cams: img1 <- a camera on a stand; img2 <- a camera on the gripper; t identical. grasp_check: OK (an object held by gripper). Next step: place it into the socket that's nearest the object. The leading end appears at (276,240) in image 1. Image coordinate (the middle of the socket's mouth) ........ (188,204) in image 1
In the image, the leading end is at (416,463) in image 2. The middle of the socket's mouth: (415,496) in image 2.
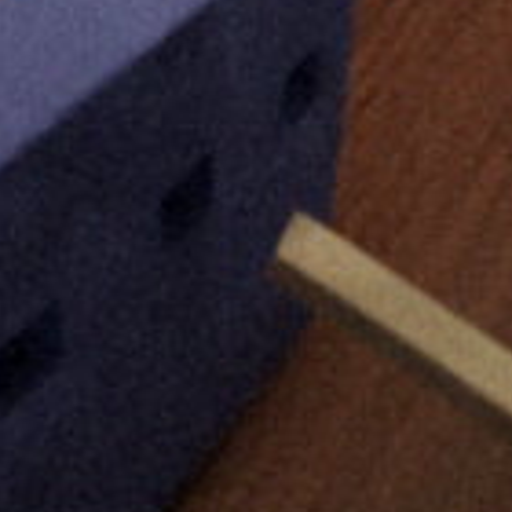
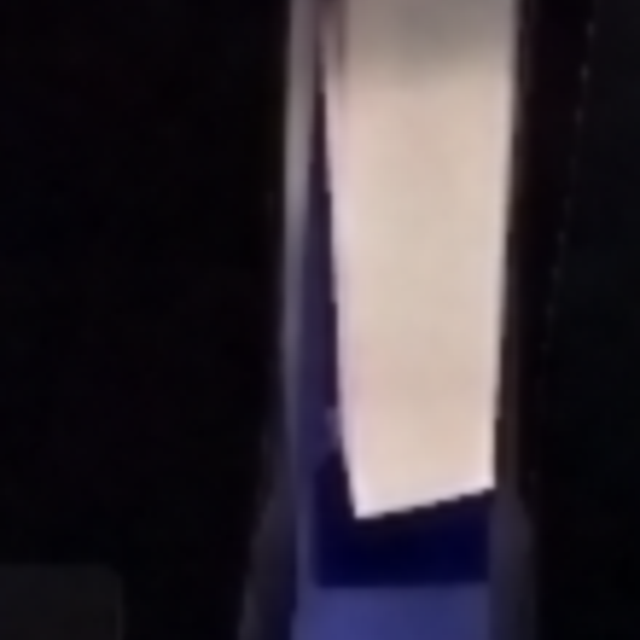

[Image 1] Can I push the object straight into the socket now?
No. Tilt the object's rear end 10 degrees toward the top of the picture and 9 degrees to the near side, pivoting on its leading end. Twist it 8 degrees clockwise, as seen from its rear end. Then guide it straight in.
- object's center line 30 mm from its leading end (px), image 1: (484,375)
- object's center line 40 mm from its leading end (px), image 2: (406,110)
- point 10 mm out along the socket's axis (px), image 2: (414,470)
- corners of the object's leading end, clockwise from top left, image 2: (340,426), (475,406), (491,500), (356,520)
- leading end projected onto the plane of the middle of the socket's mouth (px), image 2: (416,496)
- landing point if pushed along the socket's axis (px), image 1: (187,204)
